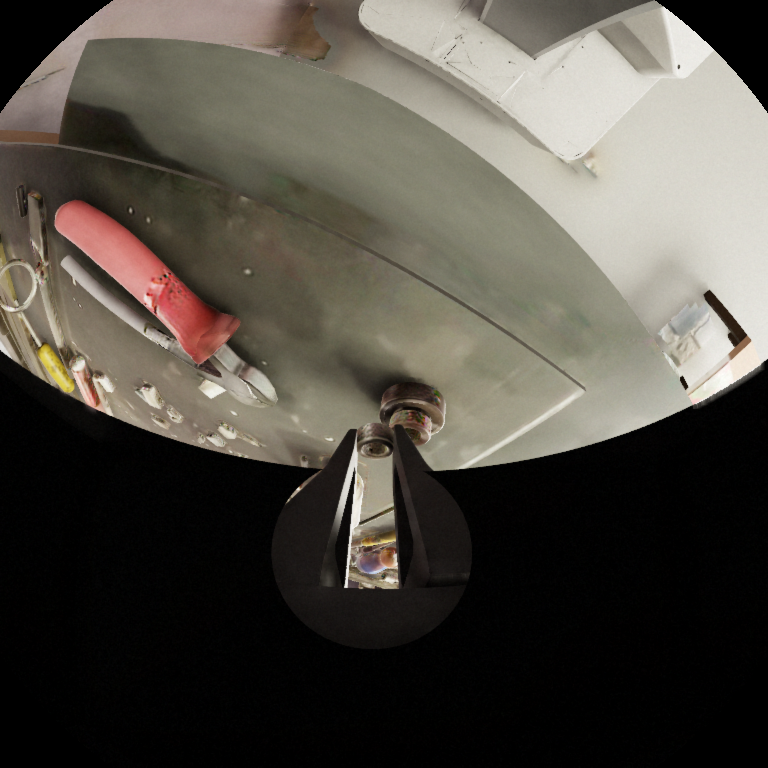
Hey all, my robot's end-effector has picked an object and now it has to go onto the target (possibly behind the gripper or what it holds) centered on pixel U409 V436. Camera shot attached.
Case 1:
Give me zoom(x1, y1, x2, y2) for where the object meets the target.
zoom(300, 320, 460, 480)
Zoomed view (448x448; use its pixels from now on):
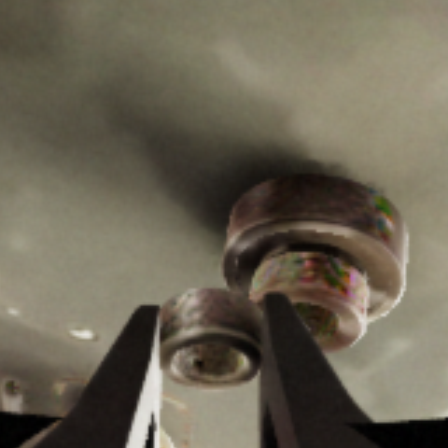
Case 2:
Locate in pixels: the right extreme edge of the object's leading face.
[264, 318]
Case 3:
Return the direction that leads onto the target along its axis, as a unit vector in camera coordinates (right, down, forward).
[0.16, -0.73, 0.66]
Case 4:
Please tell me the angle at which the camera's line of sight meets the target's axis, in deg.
56.8
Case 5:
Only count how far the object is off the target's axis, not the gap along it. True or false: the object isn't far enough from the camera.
True
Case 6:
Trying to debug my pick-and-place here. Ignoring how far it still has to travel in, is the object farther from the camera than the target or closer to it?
Closer
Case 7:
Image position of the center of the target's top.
[305, 325]
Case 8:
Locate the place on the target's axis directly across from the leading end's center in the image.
[302, 347]
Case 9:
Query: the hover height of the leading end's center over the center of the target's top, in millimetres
4
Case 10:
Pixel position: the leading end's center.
[211, 315]
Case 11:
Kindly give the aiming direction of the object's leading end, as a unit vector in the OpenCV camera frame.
[0.00, -0.72, 0.70]
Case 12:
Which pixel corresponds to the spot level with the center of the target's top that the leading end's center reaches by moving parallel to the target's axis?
[215, 293]
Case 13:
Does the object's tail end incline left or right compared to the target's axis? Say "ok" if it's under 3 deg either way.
Right
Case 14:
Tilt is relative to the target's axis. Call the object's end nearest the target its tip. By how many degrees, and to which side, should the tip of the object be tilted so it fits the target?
9.1° to the right
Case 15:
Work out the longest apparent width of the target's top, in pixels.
120
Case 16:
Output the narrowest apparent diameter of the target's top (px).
65
